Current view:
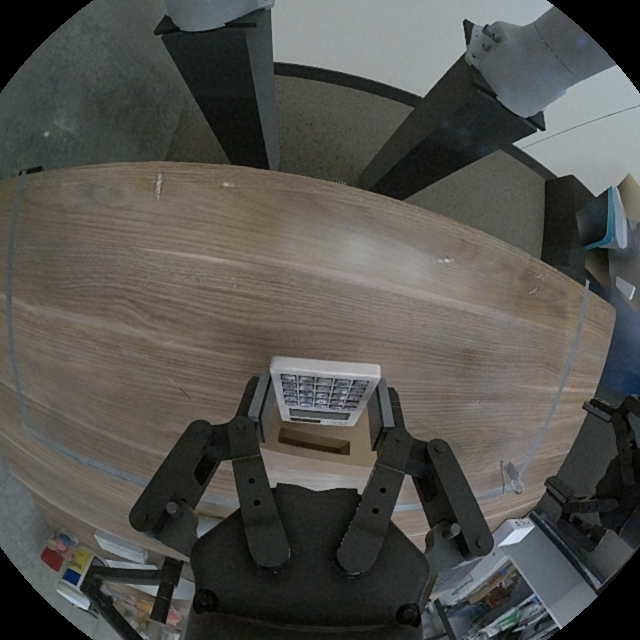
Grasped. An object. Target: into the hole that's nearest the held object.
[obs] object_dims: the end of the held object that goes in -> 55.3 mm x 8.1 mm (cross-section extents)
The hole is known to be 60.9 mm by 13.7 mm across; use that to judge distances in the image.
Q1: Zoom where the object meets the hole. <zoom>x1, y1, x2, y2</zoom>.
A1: <zoom>250, 290, 480, 520</zoom>
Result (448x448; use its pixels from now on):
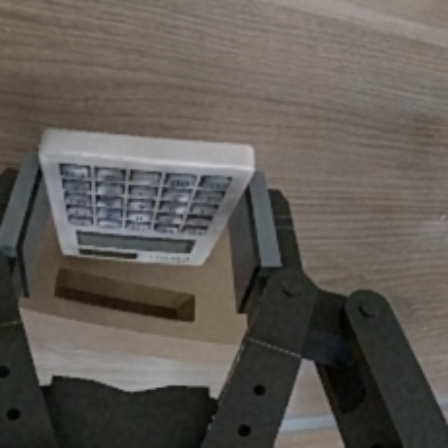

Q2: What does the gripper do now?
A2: Tilt the object's tail end 15.6° right and 7.3° up in the image, pivoting on its leading end. Twist it 2.2° clockwise, as seen from its tail end. Shift the object 4 mm right and 12 mm down in the image. Then slide it straight in.

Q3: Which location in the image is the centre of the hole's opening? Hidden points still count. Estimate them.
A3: (127, 297)

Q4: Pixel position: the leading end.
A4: (132, 252)

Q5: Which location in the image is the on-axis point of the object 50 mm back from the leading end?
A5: (139, 205)

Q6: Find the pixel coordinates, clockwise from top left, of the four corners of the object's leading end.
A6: (65, 236), (202, 247), (201, 266), (62, 255)

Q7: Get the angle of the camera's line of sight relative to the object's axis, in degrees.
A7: 17.1°

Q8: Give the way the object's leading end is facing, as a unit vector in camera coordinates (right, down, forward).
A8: [-0.05, 0.62, 0.79]

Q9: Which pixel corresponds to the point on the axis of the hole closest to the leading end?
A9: (143, 281)

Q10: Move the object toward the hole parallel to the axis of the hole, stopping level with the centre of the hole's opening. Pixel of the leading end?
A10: (118, 270)

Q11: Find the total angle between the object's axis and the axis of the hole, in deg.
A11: 17.3°
